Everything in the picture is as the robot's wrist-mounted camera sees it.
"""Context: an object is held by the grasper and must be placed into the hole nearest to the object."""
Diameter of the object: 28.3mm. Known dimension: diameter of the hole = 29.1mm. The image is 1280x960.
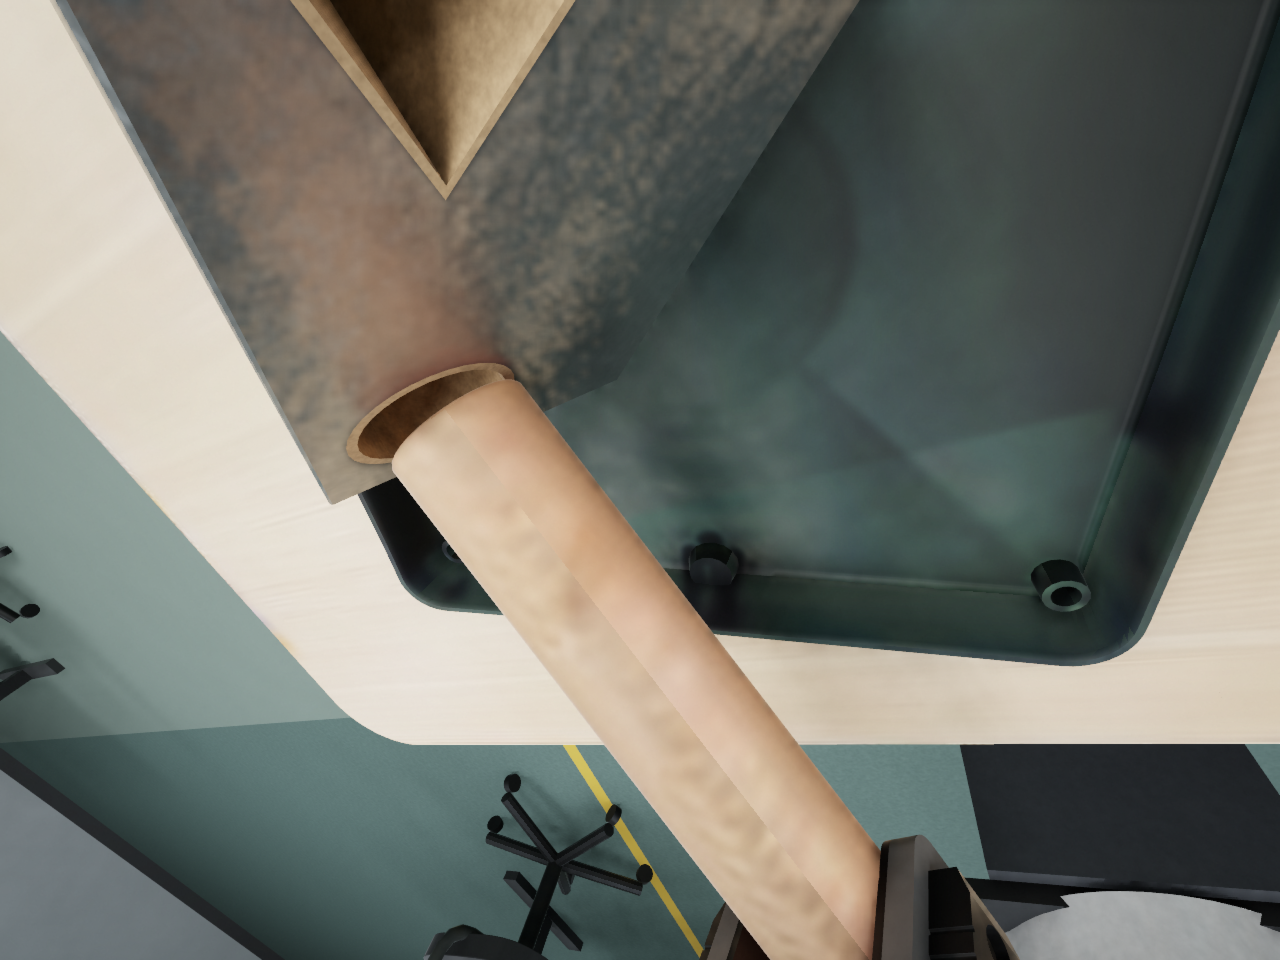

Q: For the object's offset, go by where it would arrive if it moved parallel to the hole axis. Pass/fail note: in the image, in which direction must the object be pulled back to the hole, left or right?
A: Left

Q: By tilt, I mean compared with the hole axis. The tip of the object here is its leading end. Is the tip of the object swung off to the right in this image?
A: No.

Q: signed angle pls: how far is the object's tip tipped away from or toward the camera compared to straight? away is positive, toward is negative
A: -5°

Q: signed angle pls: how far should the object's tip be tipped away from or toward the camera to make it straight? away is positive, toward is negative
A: +5°
